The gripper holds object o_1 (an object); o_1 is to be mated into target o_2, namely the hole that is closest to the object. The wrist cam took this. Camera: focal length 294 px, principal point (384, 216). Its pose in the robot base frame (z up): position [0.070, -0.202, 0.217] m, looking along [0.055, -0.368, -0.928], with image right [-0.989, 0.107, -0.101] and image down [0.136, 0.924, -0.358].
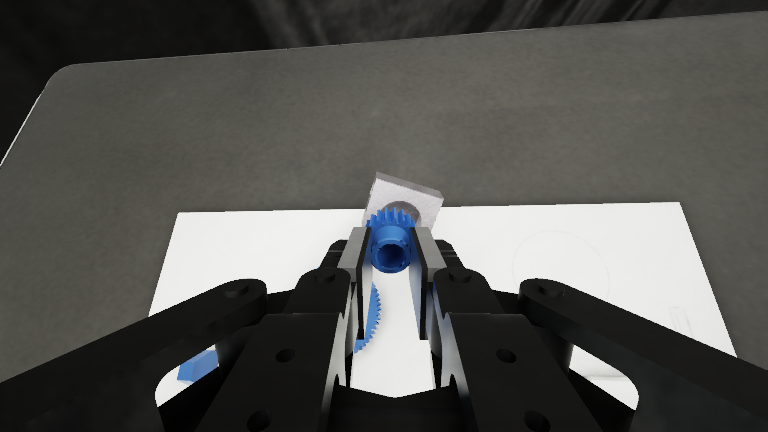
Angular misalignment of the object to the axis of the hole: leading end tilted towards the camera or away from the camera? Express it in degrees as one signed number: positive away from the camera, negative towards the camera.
-4.1
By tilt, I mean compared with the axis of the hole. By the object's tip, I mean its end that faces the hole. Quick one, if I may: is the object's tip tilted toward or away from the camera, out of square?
Toward
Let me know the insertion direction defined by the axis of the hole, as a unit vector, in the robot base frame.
[0.00, -0.67, -0.74]
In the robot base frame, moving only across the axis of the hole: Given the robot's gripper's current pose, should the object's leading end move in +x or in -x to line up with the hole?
-x
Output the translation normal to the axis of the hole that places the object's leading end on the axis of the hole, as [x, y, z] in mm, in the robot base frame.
[-4.0, 5.9, -5.3]
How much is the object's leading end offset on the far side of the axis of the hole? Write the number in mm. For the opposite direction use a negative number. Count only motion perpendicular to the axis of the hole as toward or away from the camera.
-8
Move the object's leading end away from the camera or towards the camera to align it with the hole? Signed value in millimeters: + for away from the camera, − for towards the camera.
8
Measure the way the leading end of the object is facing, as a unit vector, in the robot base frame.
[-0.02, -0.72, -0.69]
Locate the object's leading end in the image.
(390, 230)
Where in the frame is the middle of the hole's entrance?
(399, 221)
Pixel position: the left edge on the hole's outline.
(377, 223)
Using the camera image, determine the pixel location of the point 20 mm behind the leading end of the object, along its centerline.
(391, 256)
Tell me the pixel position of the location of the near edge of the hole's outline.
(397, 200)
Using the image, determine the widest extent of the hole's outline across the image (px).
45 px
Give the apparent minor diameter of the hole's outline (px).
41 px
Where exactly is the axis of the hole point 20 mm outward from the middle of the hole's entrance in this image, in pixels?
(401, 238)
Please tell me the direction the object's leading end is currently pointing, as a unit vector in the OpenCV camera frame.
[0.01, -0.42, 0.91]
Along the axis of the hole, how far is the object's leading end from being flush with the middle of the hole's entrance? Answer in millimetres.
28 mm
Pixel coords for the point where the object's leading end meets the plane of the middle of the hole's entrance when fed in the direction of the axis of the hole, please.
(389, 208)
